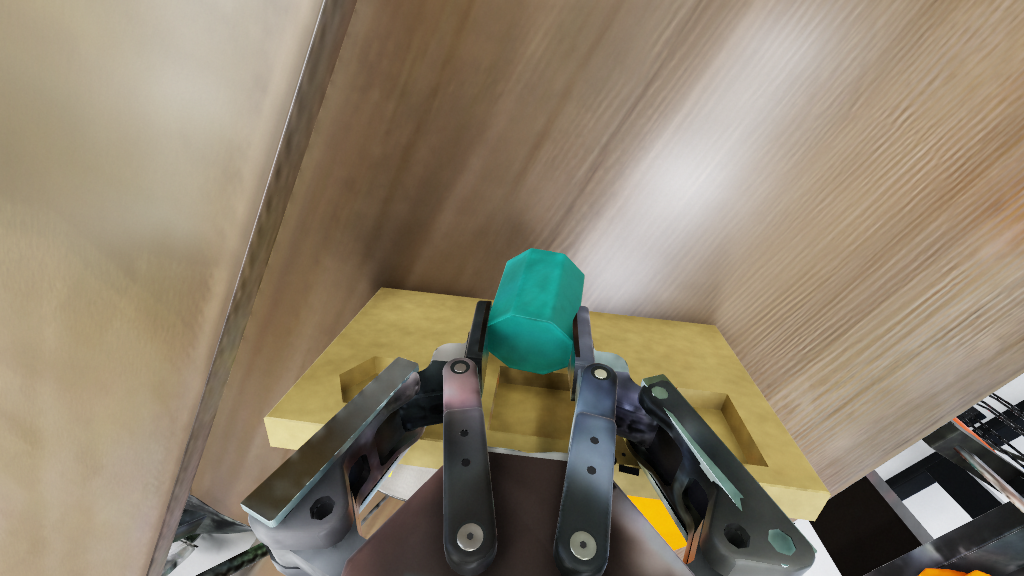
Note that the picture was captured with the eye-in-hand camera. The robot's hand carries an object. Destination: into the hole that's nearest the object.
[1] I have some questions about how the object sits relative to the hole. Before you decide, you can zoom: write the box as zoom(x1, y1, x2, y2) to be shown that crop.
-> zoom(360, 170, 650, 460)
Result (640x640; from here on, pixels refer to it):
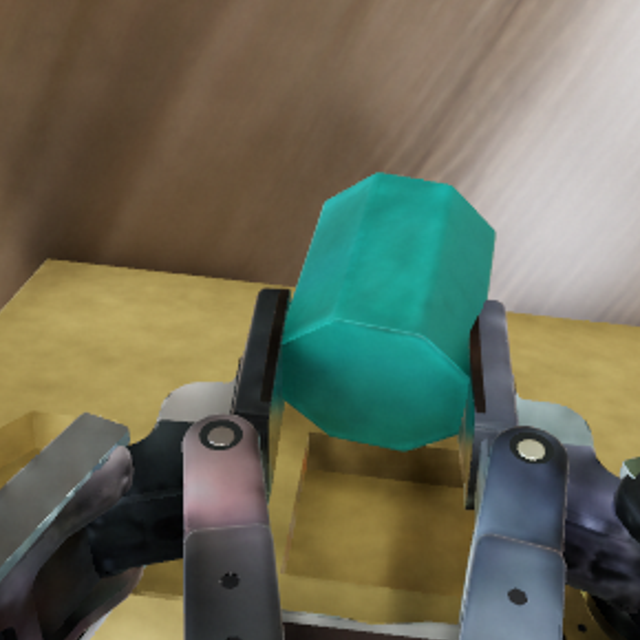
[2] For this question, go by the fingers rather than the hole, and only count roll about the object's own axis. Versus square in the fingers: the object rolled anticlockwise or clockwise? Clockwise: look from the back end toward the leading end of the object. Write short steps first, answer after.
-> Across its leading end, its midline runs from [342, 358] to [425, 374]
Square in the fingers, that would run from [342, 363] to [426, 369]
So it's rolled about 8° clockwise
=> clockwise
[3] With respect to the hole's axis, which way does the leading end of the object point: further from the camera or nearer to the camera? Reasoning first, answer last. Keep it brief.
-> If it were straight, the object would be seen about 58° from end-on
It's seen about 38° from end-on
Its back end leans 58 - 38 = 20° nearer to the camera, so its leading end points further from the camera
=> further
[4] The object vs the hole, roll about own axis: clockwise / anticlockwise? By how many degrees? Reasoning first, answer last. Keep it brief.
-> Across its leading end, its midline runs from [342, 358] to [425, 374]
Matched to the hole, that would run from [342, 361] to [426, 371]
So it's rolled about 5° clockwise
=> 5° clockwise
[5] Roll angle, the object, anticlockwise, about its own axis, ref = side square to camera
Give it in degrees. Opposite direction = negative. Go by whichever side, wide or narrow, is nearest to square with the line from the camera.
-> -4
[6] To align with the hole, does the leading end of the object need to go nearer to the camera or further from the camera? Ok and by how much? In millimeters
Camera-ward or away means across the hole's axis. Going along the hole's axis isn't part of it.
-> 21.1 mm nearer
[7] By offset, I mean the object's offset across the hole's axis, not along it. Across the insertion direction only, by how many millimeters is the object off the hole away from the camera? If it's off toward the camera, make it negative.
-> +21.1 mm
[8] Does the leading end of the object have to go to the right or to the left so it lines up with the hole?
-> right
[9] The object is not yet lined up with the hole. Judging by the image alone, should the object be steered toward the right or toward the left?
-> Toward the right
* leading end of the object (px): [384, 366]
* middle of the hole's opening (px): [390, 507]
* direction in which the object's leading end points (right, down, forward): [-0.04, 0.69, 0.72]
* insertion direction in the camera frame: [-0.08, 0.90, 0.44]
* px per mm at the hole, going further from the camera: 3.3
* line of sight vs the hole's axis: 49°
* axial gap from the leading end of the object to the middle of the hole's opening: 20.4 mm
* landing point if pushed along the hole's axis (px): [375, 442]
